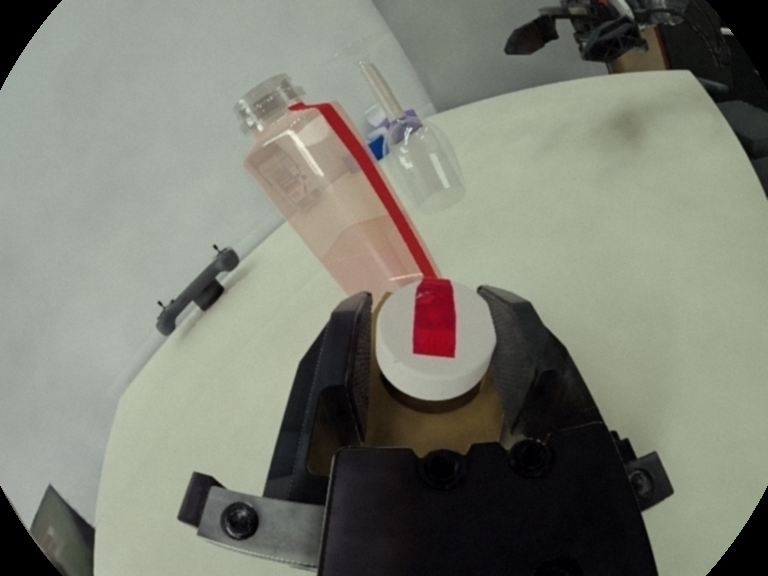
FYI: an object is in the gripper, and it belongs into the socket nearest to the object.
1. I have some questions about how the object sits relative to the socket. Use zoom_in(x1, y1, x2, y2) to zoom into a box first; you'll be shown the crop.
zoom_in(340, 270, 540, 470)
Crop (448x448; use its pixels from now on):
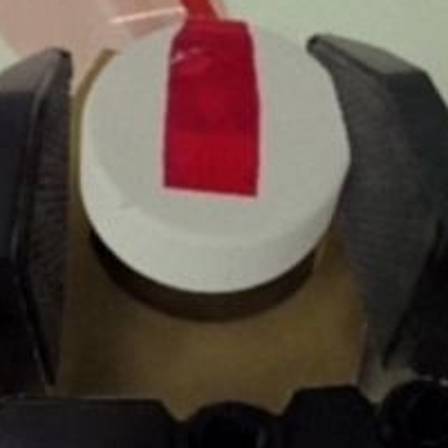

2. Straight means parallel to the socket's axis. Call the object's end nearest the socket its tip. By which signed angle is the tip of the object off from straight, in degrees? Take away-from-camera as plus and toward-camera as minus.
+7.6°

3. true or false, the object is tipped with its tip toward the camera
false

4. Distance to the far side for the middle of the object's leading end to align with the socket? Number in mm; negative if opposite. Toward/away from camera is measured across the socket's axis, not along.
0.7

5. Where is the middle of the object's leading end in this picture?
(211, 169)

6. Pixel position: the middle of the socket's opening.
(209, 211)

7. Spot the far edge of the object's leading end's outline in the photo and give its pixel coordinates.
(226, 69)

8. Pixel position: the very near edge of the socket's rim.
(189, 321)

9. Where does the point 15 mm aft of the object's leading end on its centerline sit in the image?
(220, 114)

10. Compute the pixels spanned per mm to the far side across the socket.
4.8

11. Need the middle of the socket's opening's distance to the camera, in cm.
11.5 cm

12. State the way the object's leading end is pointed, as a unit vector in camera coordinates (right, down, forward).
[0.06, 0.66, 0.75]

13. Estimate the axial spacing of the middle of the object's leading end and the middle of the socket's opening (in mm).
12.4 mm

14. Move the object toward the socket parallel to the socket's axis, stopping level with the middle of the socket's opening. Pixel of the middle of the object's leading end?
(204, 214)

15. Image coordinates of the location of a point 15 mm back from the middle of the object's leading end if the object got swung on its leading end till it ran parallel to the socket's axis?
(221, 103)
